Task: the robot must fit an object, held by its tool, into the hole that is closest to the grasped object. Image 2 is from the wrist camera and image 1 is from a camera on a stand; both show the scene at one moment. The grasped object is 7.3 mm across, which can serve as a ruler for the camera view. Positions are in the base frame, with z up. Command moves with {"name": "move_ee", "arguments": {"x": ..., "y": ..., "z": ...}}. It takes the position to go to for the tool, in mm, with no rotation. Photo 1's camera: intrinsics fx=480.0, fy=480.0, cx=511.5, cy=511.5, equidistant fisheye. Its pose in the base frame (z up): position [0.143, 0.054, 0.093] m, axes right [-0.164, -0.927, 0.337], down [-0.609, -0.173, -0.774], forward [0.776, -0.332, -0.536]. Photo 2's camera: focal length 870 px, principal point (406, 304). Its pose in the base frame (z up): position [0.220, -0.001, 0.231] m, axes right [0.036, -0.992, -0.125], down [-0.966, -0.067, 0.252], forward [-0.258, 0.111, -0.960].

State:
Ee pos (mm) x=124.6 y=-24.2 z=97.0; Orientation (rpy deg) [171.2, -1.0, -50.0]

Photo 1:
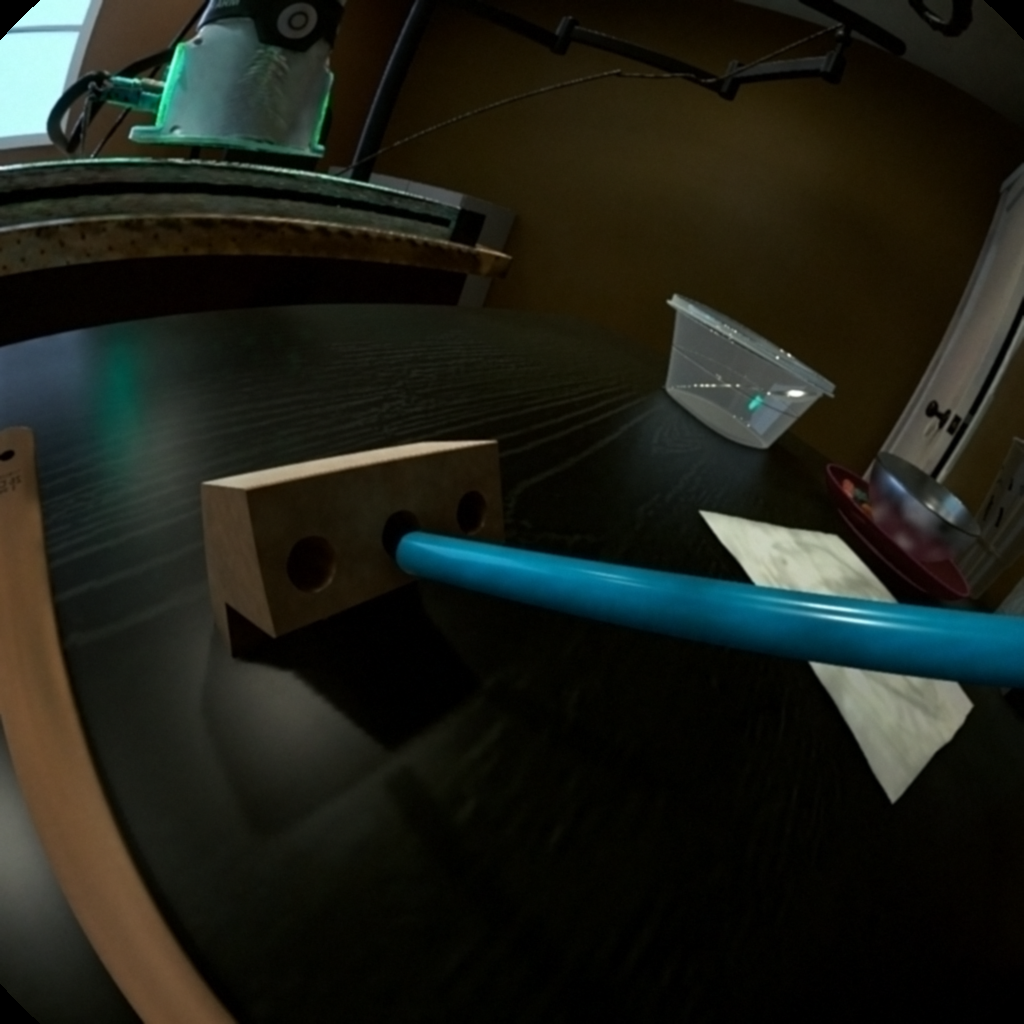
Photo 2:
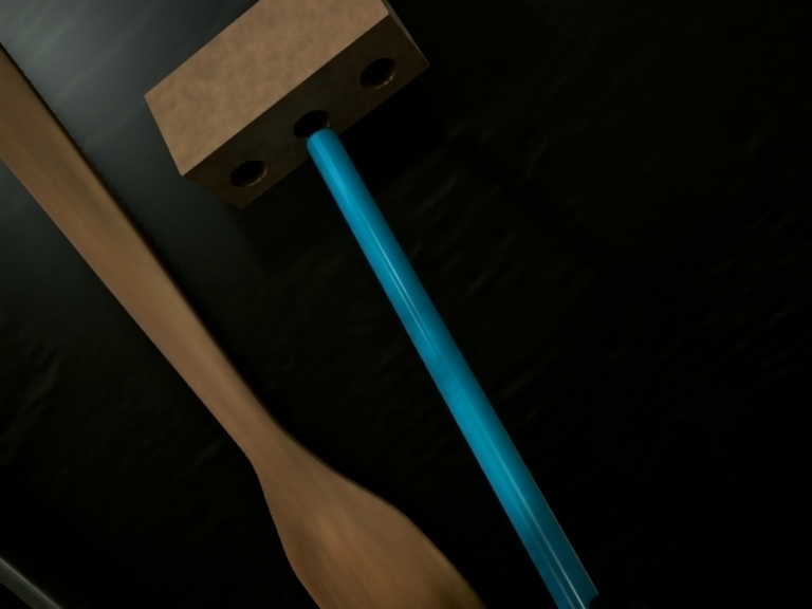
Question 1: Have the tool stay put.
{"name": "move_ee", "arguments": {"x": 124.6, "y": -24.2, "z": 97.0}}
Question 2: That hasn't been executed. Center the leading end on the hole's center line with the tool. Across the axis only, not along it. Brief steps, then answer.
Now at x=124.6 y=-24.2 z=97.0
Move by x=1.5 y=0.4 z=2.2
x: 124.6 + 1.5 = 126.1
y: -24.2 + 0.4 = -23.8
z: 97.0 + 2.2 = 99.2
Final answer: {"name": "move_ee", "arguments": {"x": 126.1, "y": -23.8, "z": 99.2}}
